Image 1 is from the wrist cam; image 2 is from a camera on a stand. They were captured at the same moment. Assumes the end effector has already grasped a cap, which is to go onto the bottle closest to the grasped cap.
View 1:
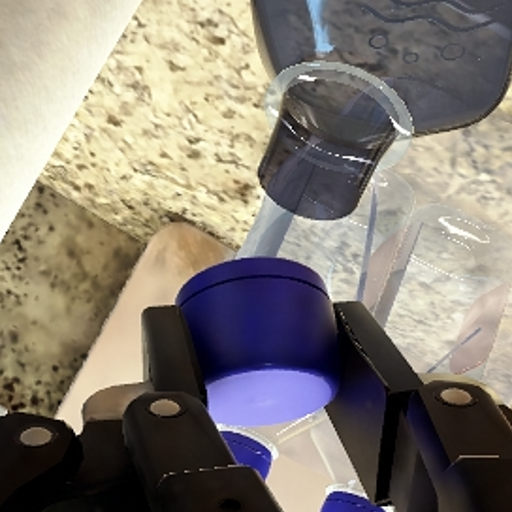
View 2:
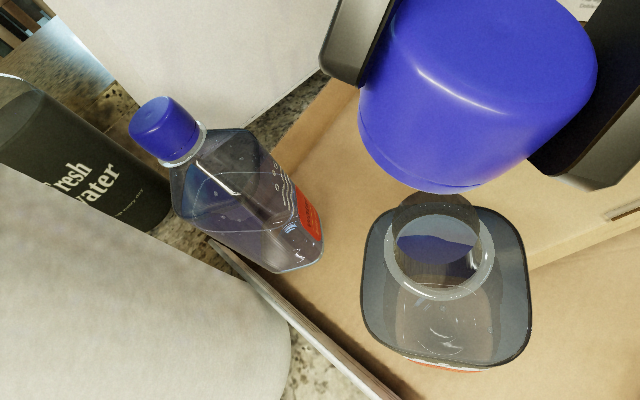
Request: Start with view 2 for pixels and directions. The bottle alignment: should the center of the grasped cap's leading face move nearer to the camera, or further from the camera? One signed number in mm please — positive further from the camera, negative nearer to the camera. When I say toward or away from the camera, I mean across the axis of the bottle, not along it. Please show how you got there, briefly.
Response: View 2: leading end at [428, 129], bottle at [433, 223]
View 1: leading end at [249, 296], bottle at [307, 186]
Let g be the gap along the axis, d the offset away from view 2's camera, and s the offset to the right in view 2
s ≈ 0.5 mm
In view 2 it looks 18.6 mm out along the axis: 0.41 g + 0.91 d - 0.01 s = 18.6
In view 1 it looks 23.0 mm out along the axis: 0.82 g - 0.53 d - 0.21 s = 23.0
Solving: g = 32.1 mm, d = 6.0 mm
So: -6.0
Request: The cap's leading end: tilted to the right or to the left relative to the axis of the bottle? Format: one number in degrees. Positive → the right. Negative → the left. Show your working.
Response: Leading end at [428, 129]
20 mm back along its center line: [492, 39]
If it were straight, that would be at [422, 36]
The difference has a component of 70.9 px to the right
At about 8.01 px/mm, that's 70.9 / 8.01 = 8.9 mm
Its back end leans asin(8.9 / 20) = 26° that way, so its leading end points to the left
So: -26
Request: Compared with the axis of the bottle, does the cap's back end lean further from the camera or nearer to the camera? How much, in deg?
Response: nearer, 4°
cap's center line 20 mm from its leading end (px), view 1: [260, 391]
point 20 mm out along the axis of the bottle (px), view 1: [274, 263]
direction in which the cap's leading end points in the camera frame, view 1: [-0.04, -0.89, 0.46]
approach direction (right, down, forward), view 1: [0.41, -0.84, 0.36]
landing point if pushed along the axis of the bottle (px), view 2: [434, 204]
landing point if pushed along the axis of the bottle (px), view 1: [306, 168]
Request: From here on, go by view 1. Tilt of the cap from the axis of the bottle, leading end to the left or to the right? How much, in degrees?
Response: left, 26°
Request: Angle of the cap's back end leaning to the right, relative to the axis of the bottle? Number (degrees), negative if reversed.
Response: +26
